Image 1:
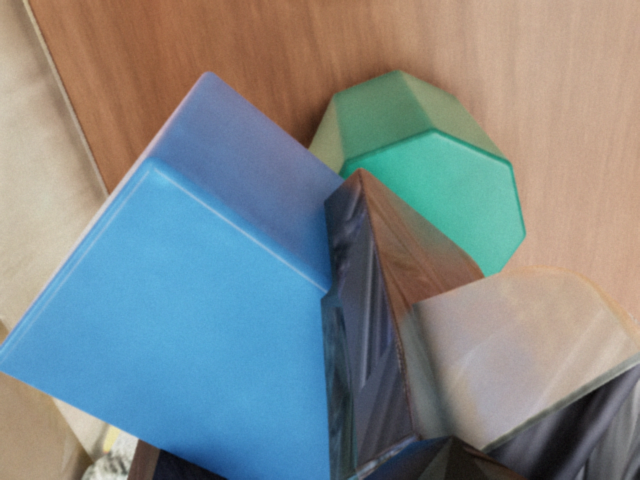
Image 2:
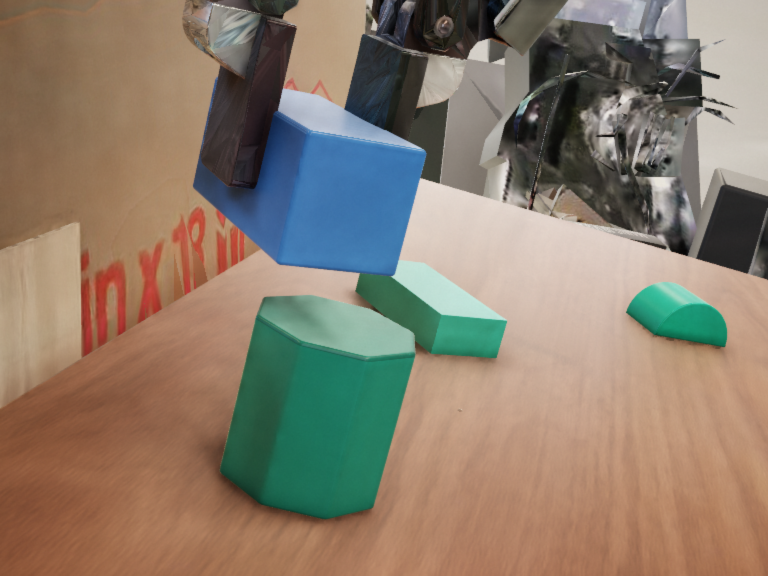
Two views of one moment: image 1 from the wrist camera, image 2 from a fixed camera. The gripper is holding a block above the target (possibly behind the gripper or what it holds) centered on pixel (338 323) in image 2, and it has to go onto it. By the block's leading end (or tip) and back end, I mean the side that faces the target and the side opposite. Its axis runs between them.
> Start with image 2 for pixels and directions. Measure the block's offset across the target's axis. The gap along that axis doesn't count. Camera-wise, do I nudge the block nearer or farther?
nearer

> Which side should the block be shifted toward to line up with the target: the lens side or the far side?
the lens side

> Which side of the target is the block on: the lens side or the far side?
the far side

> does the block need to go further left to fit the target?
no

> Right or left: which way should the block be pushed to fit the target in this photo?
It should be pushed to the right.
